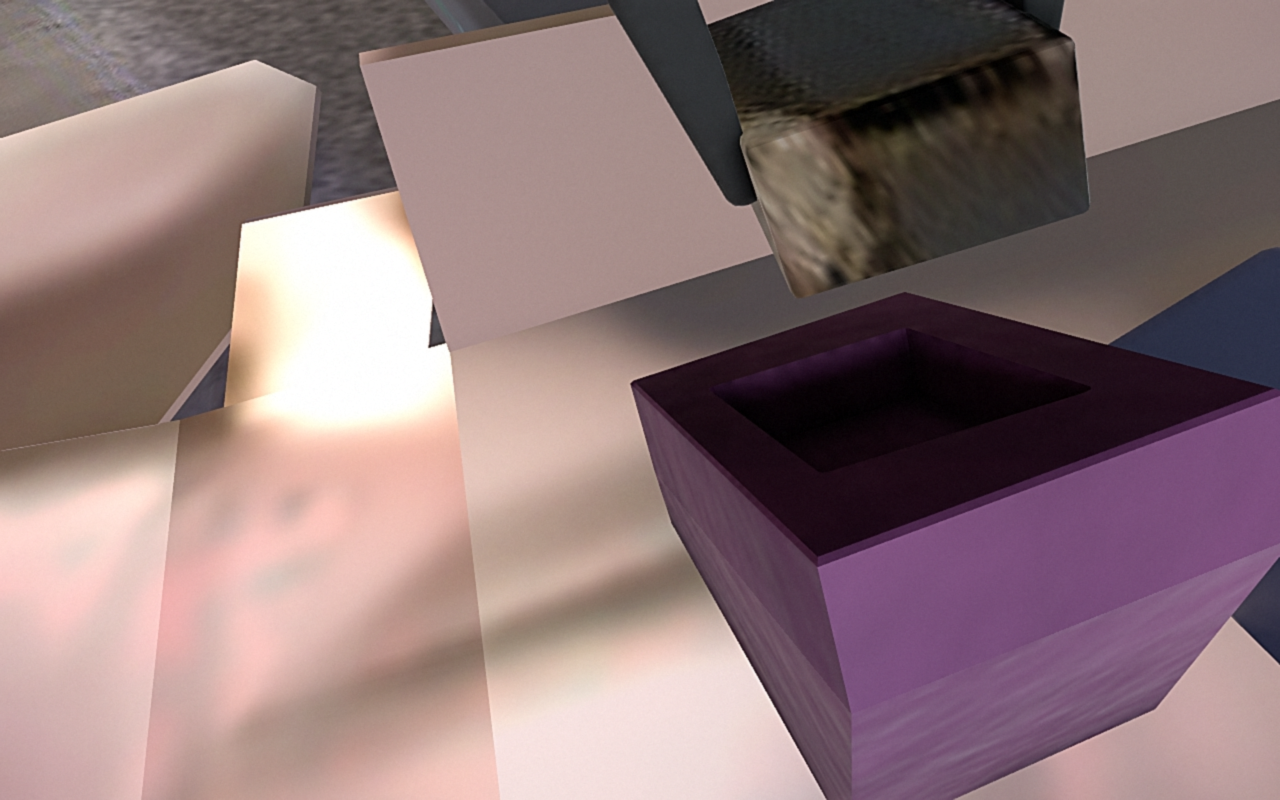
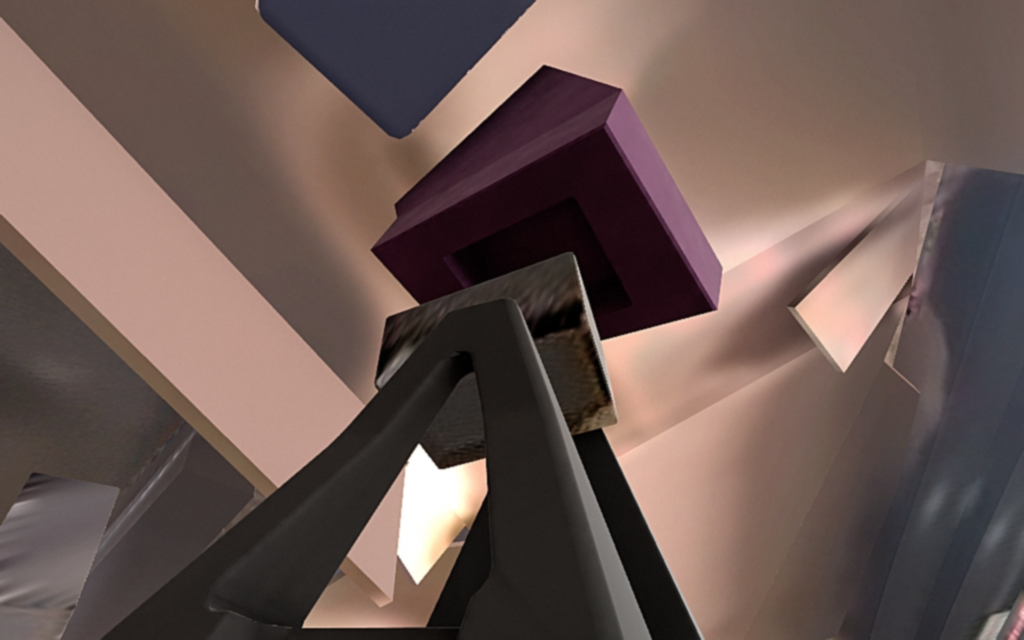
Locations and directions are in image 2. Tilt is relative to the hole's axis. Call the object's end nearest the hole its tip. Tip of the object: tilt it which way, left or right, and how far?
18° to the right

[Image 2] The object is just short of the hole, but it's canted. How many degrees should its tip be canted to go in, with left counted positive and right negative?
-18°

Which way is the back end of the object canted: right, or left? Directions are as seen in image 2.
It's canted right.

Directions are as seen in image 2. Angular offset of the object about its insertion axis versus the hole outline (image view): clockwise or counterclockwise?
clockwise

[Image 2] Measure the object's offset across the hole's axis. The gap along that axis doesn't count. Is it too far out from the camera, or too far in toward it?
Too far in toward the camera, 6.0 mm.

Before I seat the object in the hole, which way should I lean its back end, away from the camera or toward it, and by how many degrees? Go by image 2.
Away from the camera, by 9 degrees.

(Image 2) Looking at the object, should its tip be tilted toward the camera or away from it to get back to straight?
toward

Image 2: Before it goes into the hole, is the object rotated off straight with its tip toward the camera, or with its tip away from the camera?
It's rotated with its tip away from the camera.
